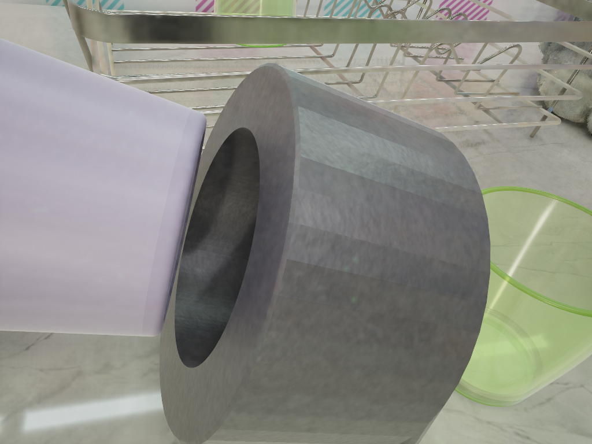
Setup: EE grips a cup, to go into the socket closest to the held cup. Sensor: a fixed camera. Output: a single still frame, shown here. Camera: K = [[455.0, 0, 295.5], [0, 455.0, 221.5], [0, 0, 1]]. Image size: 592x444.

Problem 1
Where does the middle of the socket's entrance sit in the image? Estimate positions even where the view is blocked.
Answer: (210, 243)

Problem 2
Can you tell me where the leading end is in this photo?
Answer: (185, 224)

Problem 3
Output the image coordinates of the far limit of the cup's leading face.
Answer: (186, 225)

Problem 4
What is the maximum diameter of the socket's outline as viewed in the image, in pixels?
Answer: 246

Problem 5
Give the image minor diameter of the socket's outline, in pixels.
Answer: 66

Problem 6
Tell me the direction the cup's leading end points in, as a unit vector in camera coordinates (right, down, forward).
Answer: [0.96, 0.20, 0.21]

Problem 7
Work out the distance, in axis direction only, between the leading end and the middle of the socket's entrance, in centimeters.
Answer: 0.88

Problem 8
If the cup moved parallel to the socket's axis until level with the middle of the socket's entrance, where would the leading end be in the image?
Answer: (215, 231)

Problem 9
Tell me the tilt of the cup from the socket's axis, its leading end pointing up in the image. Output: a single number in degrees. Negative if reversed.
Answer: +1

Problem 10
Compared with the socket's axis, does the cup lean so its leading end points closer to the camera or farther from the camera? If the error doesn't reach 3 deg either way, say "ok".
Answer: Closer

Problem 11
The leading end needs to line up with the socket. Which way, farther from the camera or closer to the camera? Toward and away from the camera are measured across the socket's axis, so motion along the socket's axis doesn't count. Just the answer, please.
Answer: Farther

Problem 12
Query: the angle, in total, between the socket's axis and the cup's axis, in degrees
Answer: 13
